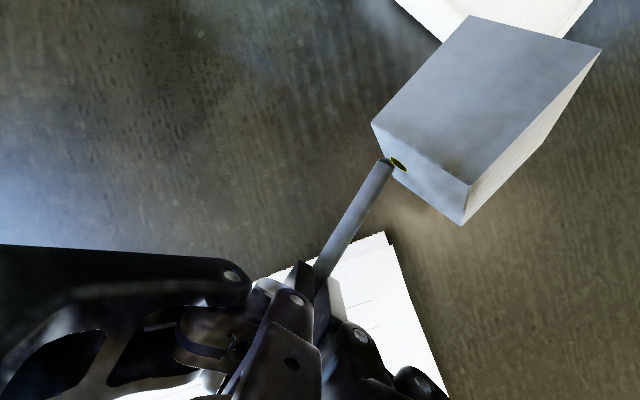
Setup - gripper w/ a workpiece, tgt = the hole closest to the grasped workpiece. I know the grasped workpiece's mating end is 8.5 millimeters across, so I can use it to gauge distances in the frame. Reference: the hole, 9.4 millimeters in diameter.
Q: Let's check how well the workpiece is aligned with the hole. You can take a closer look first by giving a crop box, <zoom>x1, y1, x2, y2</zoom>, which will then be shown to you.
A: <zoom>340, 120, 440, 220</zoom>
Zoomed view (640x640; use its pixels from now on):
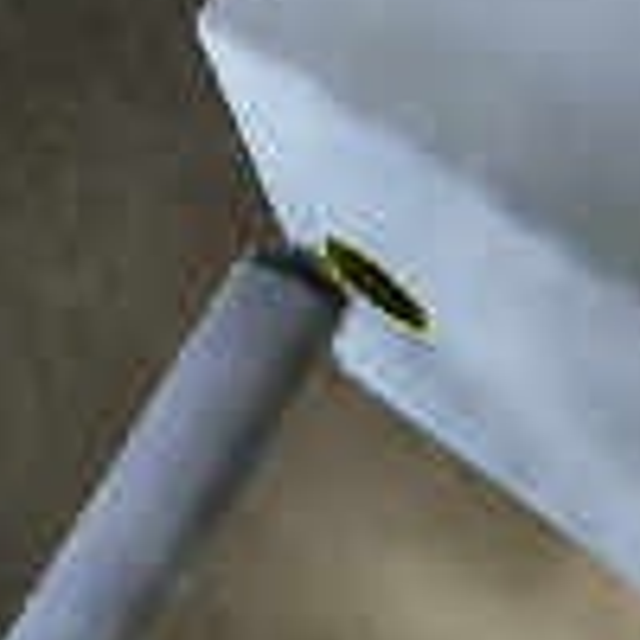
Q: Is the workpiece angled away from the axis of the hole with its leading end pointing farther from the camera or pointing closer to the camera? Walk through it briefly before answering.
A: If it were straight, the workpiece would be seen about 77° from end-on
It's seen about 72° from end-on
Its rear end leans 77 - 72 = 5° closer to the camera, so its leading end points farther from the camera
So: farther
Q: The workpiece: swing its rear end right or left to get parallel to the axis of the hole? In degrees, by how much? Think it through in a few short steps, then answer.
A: Leading end at [316, 253]
20 mm back along its center line: [165, 499]
If it were straight, that would be at [117, 467]
The difference has a component of 57.2 px right
At about 14.61 px/mm, that's 57.2 / 14.61 = 3.9 mm
Its rear end leans asin(3.9 / 20) = 11° that way, so its leading end points left
So: 11° left
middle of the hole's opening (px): [374, 284]
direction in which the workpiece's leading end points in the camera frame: [0.53, -0.85, 0.05]
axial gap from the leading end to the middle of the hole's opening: 1.0 mm
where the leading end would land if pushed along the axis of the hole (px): [326, 242]
